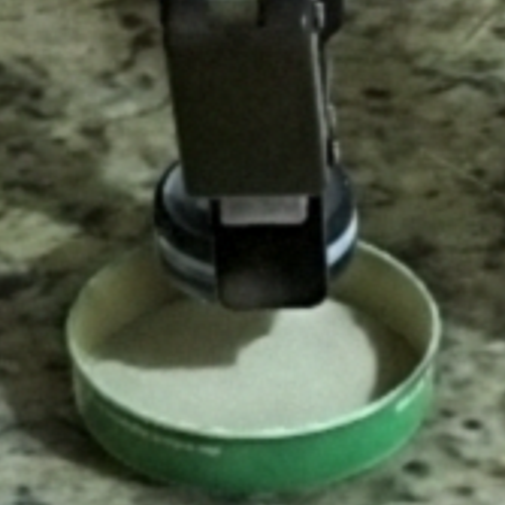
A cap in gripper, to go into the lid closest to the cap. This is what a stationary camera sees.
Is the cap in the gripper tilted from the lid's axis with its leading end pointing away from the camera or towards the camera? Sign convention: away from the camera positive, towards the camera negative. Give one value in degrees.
4
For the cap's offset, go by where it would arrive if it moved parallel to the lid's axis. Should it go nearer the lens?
Yes
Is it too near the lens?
No
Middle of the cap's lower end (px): (256, 247)
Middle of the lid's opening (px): (253, 325)
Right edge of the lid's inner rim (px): (432, 322)
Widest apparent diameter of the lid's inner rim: 358 px
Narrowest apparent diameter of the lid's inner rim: 201 px
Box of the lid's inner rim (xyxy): [73, 226, 431, 429]
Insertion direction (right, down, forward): [-0.03, 0.82, 0.57]
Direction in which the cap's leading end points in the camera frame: [-0.01, 0.78, 0.63]
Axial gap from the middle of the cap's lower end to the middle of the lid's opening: 3.7 mm
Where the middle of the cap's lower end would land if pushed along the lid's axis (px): (256, 262)
